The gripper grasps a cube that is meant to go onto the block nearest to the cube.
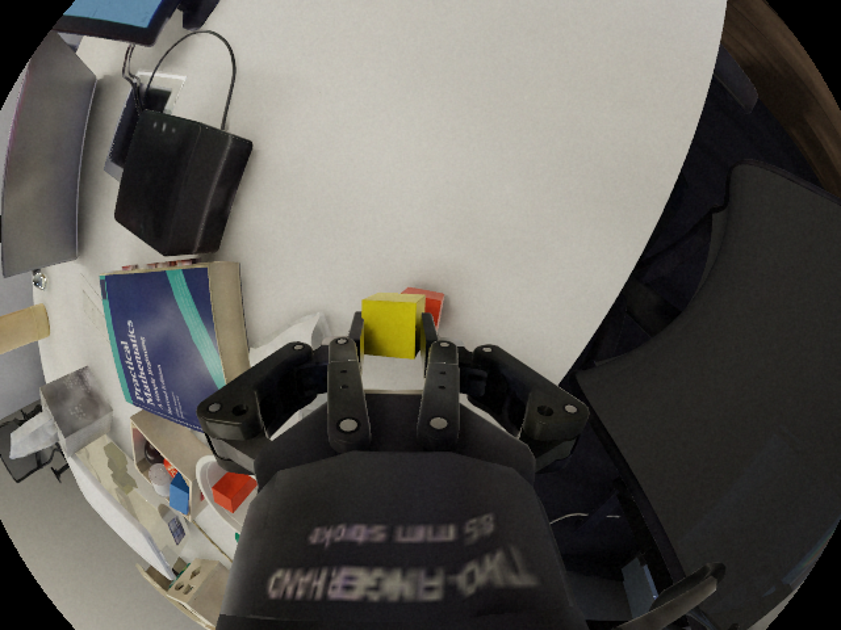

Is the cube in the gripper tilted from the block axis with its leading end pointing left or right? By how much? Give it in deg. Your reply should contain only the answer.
0°
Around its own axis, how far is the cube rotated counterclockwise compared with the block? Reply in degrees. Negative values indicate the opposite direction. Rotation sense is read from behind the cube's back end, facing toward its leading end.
8
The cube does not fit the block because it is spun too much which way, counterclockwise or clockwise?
counterclockwise
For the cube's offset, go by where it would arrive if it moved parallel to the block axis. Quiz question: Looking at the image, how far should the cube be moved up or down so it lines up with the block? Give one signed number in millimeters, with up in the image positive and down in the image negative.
-6.8 mm
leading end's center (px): (400,318)
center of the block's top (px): (416,317)
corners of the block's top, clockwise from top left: (399,292), (441,301), (433,341), (393,332)
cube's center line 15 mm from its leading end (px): (394,323)
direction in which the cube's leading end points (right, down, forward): [0.17, -0.20, 0.97]
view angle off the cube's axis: 18°
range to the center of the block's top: 22.5 cm
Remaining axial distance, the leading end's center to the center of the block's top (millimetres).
Unclear at this size: roughly 25 to 49 mm. A closer look would settle it.
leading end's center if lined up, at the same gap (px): (408,329)
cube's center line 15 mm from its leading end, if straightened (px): (394,324)
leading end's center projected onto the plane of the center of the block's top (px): (410,307)
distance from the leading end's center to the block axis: 8.1 mm
